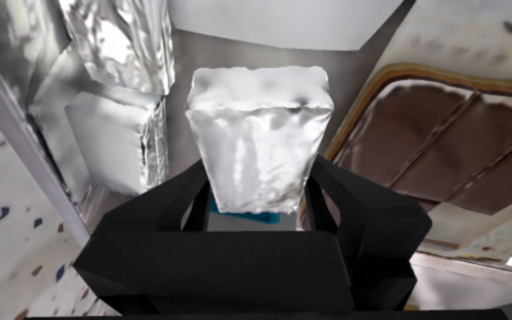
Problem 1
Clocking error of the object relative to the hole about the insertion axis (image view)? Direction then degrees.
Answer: CCW 7 deg
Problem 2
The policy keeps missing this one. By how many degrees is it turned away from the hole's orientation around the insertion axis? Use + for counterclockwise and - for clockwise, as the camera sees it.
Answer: 7°
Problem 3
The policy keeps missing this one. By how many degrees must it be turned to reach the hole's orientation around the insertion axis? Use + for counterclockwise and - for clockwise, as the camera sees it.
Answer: -7°
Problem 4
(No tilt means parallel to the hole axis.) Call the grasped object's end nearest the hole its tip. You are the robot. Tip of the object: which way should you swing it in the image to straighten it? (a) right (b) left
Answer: b
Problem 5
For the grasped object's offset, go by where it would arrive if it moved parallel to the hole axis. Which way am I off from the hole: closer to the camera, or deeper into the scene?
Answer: Closer to the camera.
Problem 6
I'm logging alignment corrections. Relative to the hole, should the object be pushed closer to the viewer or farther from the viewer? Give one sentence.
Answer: It should be pushed farther from the viewer.
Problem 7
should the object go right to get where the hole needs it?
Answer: no
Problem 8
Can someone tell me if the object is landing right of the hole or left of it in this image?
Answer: It's landing right of it.
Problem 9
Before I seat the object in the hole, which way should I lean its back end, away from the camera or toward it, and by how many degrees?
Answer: Away from the camera, by 12 degrees.
